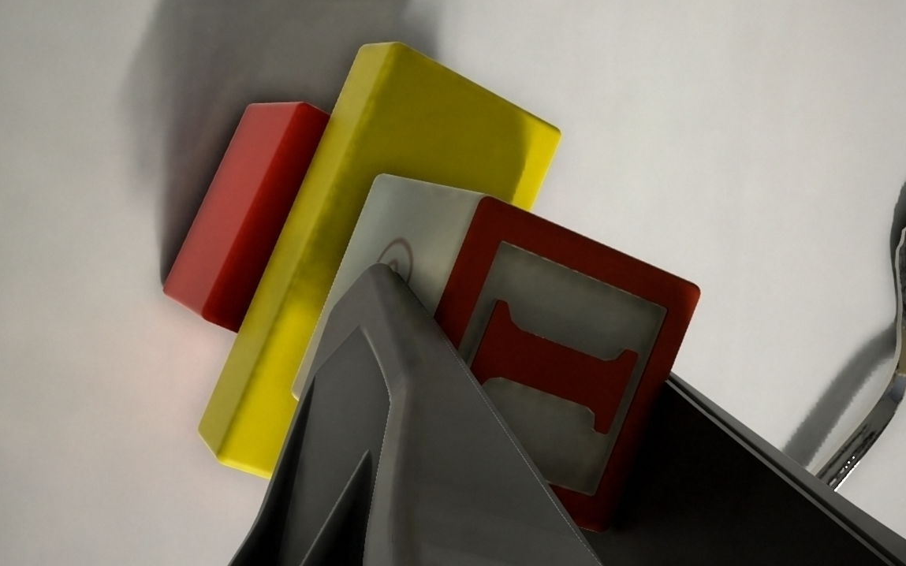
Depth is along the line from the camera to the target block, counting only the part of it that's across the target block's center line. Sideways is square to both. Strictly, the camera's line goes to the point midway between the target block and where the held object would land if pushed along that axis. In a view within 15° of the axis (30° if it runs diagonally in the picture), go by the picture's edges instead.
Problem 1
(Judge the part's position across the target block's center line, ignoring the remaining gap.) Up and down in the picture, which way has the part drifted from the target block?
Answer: Down
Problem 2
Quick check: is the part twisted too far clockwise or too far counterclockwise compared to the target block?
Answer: counterclockwise
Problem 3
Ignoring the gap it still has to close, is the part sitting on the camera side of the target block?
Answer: No
